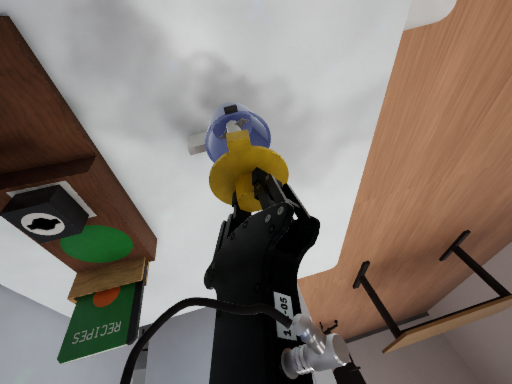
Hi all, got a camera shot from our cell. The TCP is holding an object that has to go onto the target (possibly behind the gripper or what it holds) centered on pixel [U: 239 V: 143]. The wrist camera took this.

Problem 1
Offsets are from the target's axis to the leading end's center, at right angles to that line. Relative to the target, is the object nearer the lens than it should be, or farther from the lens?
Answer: Farther

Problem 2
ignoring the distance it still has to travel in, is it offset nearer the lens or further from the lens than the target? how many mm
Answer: further from the lens, 6.2 mm

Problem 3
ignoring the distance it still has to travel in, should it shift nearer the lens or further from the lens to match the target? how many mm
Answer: nearer the lens, 6.2 mm

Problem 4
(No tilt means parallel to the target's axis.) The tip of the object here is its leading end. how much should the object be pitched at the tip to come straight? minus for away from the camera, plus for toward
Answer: -3°

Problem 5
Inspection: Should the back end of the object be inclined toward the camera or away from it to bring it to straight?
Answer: The back end should be inclined 3° toward the camera.

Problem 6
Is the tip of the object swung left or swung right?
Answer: It's swung right.
